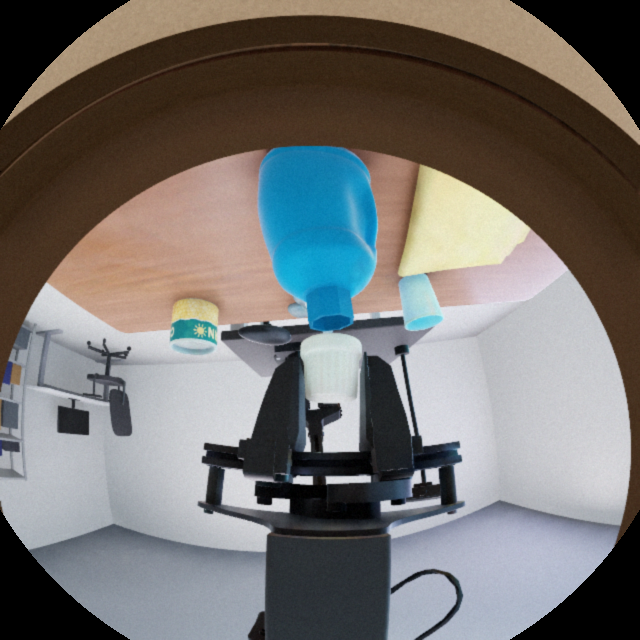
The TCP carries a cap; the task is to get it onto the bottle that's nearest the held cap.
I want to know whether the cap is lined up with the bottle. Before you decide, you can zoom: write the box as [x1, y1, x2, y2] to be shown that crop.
[270, 300, 400, 430]
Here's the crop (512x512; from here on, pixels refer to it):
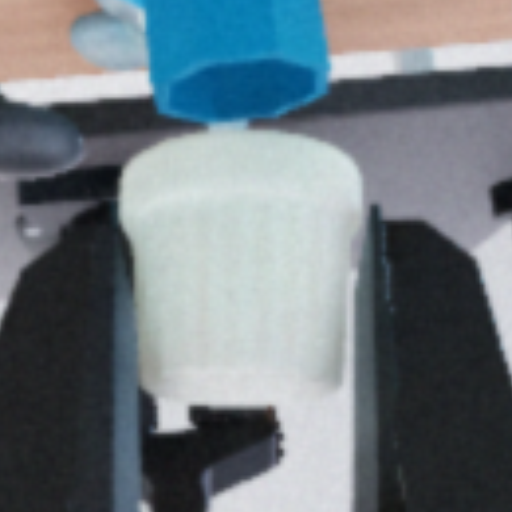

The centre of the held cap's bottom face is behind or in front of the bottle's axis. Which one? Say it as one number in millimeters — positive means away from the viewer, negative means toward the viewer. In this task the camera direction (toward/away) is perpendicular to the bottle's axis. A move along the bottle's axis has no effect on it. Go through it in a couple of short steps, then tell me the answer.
Leading end at (240, 176), bottle at (241, 91)
Gap along the axis ≈ 8.8 mm
Pushed straight on, it lands at (231, 101)
Its miss has a component of 8.5 px away from the viewer
Scale that way ≈ 3.24 px/mm
Offset = 8.5 / 3.24 = 2.6 mm
=> 2.6

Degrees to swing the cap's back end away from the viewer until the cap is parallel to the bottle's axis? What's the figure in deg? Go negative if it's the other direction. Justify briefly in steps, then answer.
If it were straight, the cap would be seen about 74° from end-on
It's seen about 68° from end-on
Its back end leans 74 - 68 = 6° toward the viewer, so its leading end points away from the viewer
=> 6

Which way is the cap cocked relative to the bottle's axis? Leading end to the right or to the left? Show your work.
Leading end at (240, 176)
20 mm back along its center line: (241, 356)
If it were straight, that would be at (262, 358)
The difference has a component of 19.8 px to the left
At about 9.75 px/mm, that's 19.8 / 9.75 = 2.0 mm
Its back end leans asin(2.0 / 20) = 6° that way, so its leading end points to the right
=> right

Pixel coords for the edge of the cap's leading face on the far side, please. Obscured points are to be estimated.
(245, 216)

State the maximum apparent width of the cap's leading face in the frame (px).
239

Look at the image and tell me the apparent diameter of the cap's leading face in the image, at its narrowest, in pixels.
90

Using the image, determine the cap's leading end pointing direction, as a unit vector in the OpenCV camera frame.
[0.01, -0.89, 0.46]

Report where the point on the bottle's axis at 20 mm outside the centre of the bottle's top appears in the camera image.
(263, 270)
